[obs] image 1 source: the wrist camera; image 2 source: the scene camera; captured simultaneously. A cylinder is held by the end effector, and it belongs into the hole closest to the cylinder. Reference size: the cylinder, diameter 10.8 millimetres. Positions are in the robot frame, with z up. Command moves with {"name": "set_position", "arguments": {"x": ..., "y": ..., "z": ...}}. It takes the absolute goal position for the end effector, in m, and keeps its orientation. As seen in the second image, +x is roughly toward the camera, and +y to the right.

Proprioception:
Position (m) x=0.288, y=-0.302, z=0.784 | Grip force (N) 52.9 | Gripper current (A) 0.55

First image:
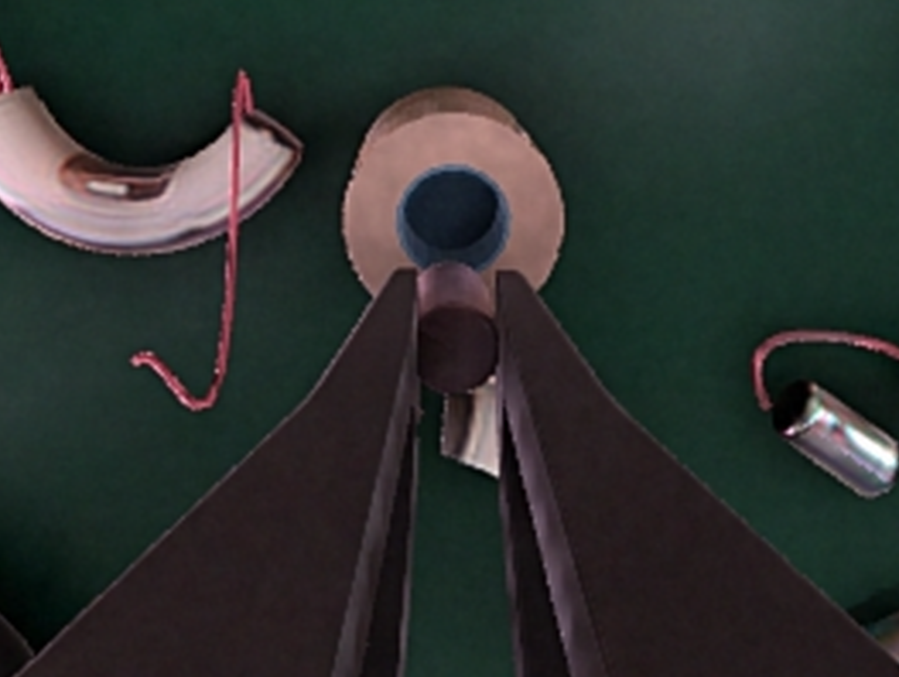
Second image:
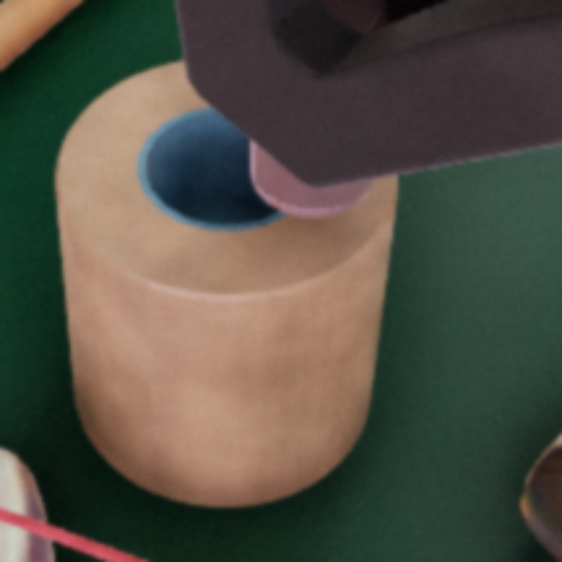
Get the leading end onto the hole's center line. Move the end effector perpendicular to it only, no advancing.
{"name": "set_position", "arguments": {"x": 0.282, "y": -0.310, "z": 0.784}}
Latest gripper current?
0.55 A
